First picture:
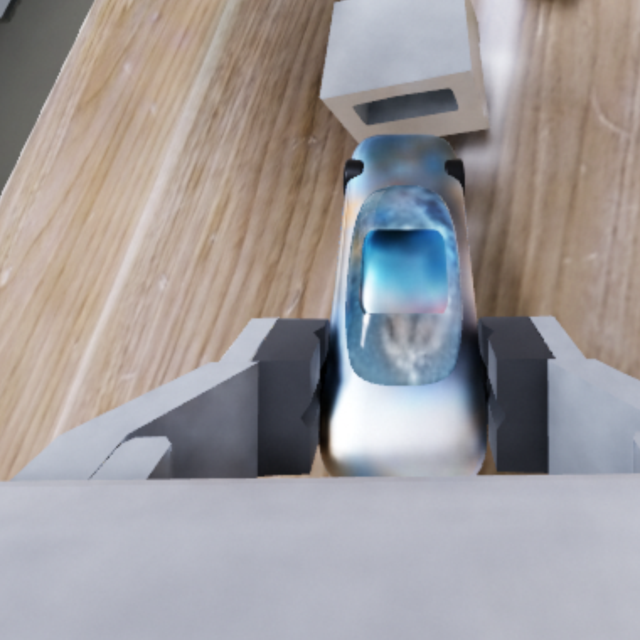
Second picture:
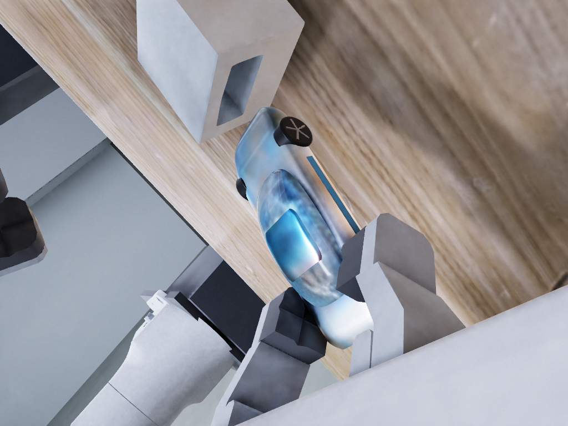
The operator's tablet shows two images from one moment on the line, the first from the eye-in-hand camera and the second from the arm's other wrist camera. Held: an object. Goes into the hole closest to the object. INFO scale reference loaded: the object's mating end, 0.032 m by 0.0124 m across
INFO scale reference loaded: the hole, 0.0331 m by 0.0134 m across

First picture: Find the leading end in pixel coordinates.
(404, 135)
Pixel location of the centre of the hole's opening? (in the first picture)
(405, 107)
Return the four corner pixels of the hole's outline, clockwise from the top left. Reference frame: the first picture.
(349, 104), (450, 86), (460, 109), (366, 125)
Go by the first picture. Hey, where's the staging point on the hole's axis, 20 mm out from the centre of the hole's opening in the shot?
(404, 163)
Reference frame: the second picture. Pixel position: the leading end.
(249, 124)
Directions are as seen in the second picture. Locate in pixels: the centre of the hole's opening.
(237, 93)
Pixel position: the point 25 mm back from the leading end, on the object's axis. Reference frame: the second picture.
(285, 185)
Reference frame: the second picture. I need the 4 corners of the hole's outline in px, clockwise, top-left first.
(229, 66), (264, 53), (243, 114), (214, 127)
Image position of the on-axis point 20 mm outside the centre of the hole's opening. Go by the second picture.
(270, 137)
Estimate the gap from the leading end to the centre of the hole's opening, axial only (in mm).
13.0
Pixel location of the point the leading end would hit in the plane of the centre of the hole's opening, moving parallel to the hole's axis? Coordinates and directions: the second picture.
(227, 95)
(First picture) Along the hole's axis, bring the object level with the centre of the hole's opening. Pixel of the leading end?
(404, 99)
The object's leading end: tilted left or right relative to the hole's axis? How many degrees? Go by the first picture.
0 deg
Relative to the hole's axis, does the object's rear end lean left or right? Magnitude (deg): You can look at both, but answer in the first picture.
0 deg
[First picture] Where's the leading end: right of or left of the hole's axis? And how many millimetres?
0.2 mm left
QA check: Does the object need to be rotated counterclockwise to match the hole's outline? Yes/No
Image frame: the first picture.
Yes
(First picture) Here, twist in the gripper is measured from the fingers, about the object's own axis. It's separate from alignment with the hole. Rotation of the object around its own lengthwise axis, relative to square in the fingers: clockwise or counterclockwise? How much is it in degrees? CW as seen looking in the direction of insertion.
0 deg
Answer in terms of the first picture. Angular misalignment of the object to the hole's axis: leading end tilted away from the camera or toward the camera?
away
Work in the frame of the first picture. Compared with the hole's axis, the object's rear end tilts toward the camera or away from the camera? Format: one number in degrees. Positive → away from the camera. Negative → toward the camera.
-9
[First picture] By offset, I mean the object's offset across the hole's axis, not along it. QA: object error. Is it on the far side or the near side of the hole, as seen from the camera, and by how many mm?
Near side, 4.4 mm
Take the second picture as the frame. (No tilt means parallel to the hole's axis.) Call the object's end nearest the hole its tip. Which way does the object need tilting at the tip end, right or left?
Left
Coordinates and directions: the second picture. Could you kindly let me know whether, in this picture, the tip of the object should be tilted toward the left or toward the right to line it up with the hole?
The tip should be tilted toward the left.
